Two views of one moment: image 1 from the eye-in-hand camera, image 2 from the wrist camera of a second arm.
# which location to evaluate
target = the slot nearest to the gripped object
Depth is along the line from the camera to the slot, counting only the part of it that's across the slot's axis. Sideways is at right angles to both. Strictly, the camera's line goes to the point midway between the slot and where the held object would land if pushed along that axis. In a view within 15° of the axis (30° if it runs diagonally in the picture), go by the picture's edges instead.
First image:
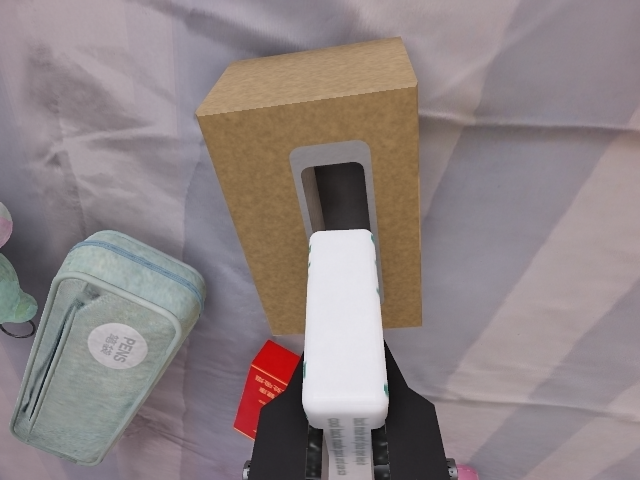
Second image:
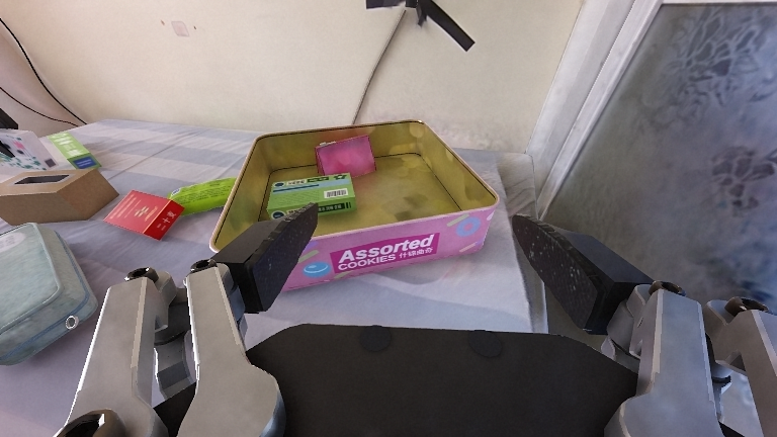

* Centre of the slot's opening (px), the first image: [342, 238]
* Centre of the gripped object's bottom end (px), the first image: [345, 287]
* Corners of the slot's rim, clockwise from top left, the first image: [299, 168], [363, 160], [377, 294], [326, 298]
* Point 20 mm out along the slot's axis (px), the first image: [341, 276]
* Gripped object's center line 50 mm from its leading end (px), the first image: [349, 451]
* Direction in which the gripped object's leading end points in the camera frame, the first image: [0.02, -0.73, 0.68]
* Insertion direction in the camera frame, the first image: [0.05, -0.62, 0.78]
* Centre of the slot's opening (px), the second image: [42, 179]
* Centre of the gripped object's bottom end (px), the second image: [31, 166]
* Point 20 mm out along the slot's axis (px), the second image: [28, 167]
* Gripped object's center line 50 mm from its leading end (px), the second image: [1, 130]
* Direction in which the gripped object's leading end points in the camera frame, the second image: [-0.14, 0.76, 0.63]
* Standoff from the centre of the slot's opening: 2.06 cm
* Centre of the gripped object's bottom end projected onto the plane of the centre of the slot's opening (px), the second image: [45, 179]
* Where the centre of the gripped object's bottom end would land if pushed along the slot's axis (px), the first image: [345, 246]
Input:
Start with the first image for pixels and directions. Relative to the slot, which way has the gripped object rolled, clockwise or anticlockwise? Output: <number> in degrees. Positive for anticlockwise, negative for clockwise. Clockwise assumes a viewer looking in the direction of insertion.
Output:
-5
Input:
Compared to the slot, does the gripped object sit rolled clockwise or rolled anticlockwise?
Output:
Clockwise
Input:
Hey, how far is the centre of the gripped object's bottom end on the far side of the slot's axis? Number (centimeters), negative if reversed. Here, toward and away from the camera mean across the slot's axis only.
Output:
0.41
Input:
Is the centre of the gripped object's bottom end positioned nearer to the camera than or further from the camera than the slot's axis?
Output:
Further
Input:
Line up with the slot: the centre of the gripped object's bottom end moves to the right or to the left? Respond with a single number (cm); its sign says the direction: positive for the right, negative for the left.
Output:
-0.11
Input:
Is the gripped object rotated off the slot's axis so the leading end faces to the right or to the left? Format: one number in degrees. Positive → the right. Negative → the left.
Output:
-2
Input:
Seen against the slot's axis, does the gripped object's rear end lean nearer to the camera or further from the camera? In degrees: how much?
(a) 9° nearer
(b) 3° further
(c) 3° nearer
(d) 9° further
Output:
d
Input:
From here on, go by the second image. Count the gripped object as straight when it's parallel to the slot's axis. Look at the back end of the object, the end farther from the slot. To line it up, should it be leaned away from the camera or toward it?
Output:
Away
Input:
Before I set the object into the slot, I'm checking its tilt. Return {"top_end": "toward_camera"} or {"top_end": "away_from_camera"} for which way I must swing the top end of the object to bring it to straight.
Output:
{"top_end": "away_from_camera"}
